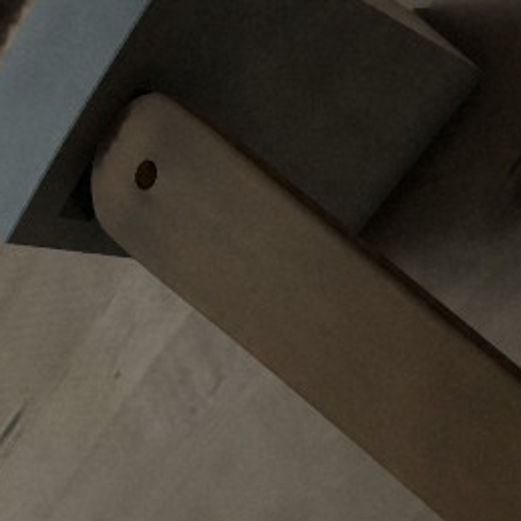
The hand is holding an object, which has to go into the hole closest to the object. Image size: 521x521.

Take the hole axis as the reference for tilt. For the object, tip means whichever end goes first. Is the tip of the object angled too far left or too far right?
Too far left

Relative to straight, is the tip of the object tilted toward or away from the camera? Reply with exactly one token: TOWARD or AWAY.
AWAY

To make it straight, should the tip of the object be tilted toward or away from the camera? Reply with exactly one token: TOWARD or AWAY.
TOWARD

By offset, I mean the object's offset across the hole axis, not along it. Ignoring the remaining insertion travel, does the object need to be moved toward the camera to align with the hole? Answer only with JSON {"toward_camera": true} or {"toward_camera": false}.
{"toward_camera": false}

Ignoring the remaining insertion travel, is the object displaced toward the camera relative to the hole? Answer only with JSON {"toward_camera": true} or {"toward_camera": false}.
{"toward_camera": true}
